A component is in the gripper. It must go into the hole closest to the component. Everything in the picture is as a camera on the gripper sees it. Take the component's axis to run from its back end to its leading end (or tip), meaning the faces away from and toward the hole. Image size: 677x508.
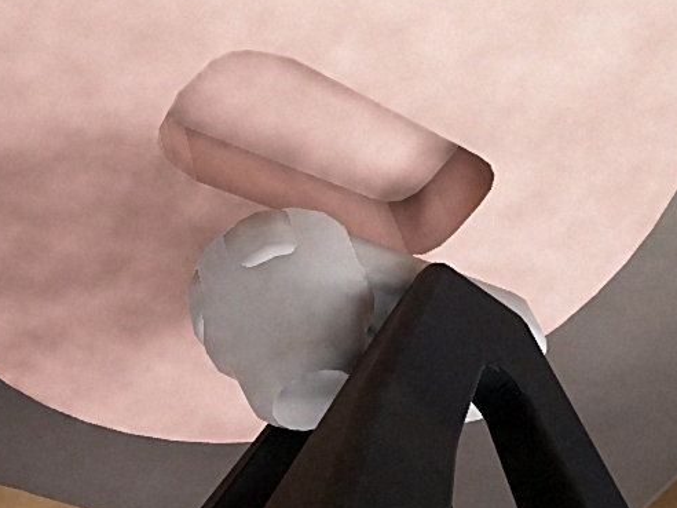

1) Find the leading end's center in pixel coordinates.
(363, 294)
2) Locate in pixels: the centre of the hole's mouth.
(333, 160)
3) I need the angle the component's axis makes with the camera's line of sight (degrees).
50.5
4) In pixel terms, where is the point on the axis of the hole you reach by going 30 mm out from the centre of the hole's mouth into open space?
(398, 334)
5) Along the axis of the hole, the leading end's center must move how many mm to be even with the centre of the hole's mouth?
20.0 mm
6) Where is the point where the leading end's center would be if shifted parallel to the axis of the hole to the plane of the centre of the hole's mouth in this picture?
(323, 183)
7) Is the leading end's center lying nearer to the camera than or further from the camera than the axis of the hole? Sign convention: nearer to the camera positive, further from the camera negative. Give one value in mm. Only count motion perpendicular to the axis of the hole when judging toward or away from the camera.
-3.4
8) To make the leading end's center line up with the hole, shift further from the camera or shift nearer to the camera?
nearer
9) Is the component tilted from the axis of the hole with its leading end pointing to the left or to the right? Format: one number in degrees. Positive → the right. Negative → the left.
-1.4
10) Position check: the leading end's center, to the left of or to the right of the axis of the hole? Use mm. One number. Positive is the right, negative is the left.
-2.2
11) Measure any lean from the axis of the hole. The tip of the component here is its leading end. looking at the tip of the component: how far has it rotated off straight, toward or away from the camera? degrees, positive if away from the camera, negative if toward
-1.6°
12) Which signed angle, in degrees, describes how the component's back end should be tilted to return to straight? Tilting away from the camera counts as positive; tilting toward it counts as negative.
-1.6°
